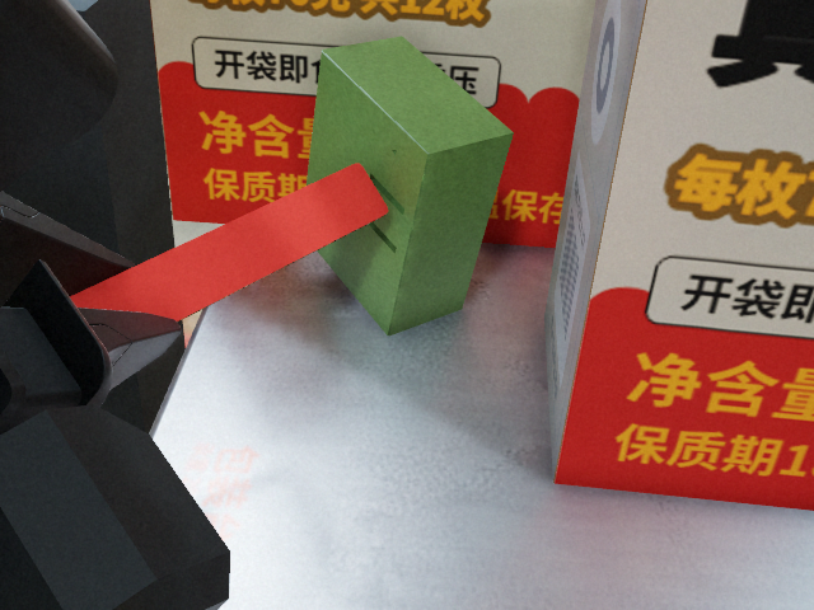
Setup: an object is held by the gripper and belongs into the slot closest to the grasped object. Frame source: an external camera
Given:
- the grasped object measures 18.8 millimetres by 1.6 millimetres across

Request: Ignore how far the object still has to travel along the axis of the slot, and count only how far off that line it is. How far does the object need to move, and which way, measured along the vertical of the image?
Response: 3.0 mm toward the bottom
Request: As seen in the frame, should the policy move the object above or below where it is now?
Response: Below
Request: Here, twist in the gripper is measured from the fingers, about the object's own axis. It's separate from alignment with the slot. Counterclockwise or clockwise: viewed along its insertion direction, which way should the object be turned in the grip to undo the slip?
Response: It should be turned counterclockwise in the grip.
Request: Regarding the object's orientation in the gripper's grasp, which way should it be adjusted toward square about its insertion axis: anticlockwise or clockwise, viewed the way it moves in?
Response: Anticlockwise
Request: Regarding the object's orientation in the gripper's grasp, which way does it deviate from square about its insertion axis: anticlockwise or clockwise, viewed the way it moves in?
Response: Clockwise
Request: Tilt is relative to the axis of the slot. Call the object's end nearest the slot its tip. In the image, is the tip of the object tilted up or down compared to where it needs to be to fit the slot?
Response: up
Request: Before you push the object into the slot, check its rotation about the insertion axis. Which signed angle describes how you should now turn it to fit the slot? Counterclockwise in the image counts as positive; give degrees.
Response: +31°
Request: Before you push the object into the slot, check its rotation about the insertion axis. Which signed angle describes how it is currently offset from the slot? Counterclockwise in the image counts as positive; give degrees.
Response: -31°
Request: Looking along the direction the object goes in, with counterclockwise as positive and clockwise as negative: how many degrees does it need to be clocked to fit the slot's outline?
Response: 31°
